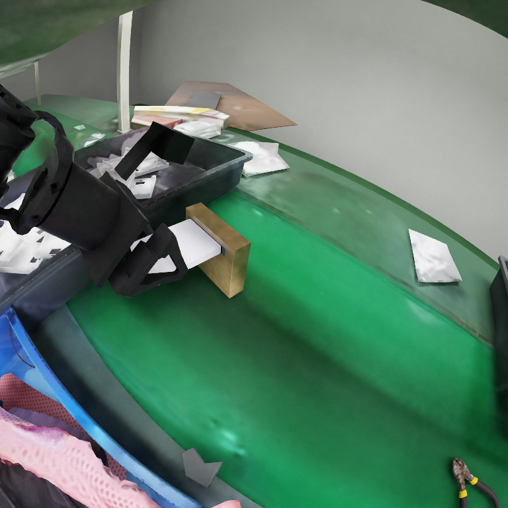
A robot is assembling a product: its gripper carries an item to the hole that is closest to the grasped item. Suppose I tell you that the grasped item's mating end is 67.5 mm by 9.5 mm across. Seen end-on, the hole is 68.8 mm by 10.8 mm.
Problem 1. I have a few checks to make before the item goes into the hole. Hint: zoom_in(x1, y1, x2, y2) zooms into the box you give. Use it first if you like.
zoom_in(150, 180, 250, 280)
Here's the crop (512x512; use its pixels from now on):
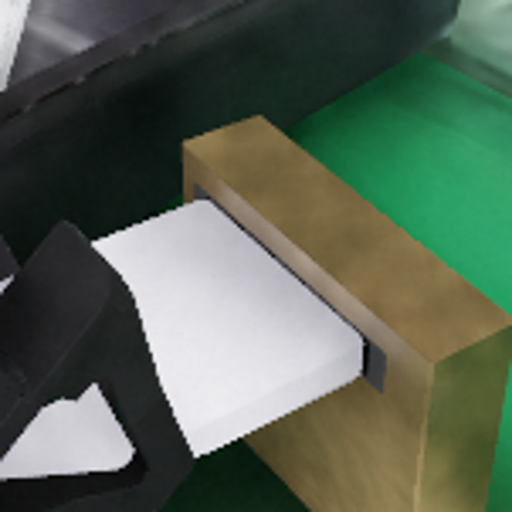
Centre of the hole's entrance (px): [281, 281]
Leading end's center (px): [281, 279]
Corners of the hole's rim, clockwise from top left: [205, 194], [369, 342], [367, 377], [206, 228]
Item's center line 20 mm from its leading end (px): [212, 310]
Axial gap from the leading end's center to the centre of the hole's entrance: 1 mm
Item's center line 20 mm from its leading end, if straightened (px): [211, 309]
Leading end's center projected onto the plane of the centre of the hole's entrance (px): [284, 278]

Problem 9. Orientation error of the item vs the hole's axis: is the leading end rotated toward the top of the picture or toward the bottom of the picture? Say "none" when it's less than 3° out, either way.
none

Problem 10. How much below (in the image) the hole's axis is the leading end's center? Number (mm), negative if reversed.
0
